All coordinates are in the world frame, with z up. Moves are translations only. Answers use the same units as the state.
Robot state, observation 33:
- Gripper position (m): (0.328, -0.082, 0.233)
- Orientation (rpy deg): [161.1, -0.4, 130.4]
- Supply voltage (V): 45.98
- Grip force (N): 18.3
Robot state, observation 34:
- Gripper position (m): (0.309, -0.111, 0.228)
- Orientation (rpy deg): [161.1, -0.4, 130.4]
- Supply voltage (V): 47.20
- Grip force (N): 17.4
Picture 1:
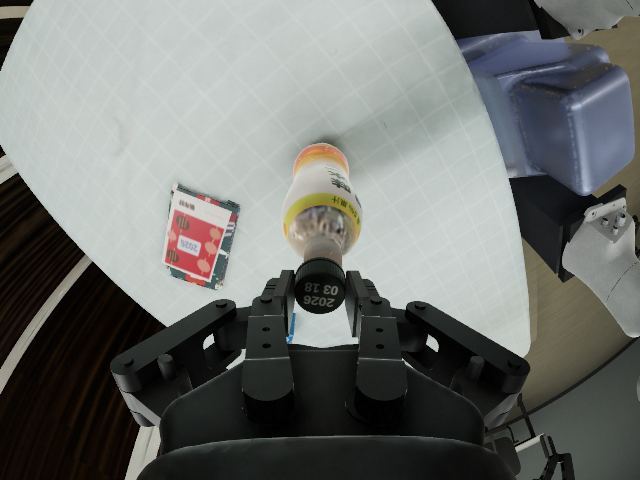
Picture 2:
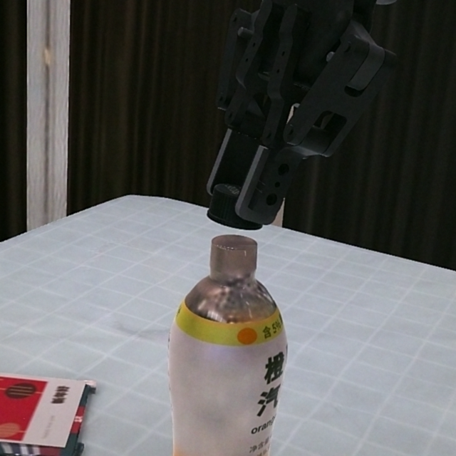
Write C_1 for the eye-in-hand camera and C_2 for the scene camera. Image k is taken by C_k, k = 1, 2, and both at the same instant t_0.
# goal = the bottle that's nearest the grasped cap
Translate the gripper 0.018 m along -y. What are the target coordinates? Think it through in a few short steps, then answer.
Now at (0.309, -0.111, 0.228)
Move by (0.000, -0.018, 0.000)
x: 0.309 + 0.000 = 0.309
y: -0.111 - 0.018 = -0.129
z: 0.228 + 0.000 = 0.228
=> (0.309, -0.129, 0.228)
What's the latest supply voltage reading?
47.20 V
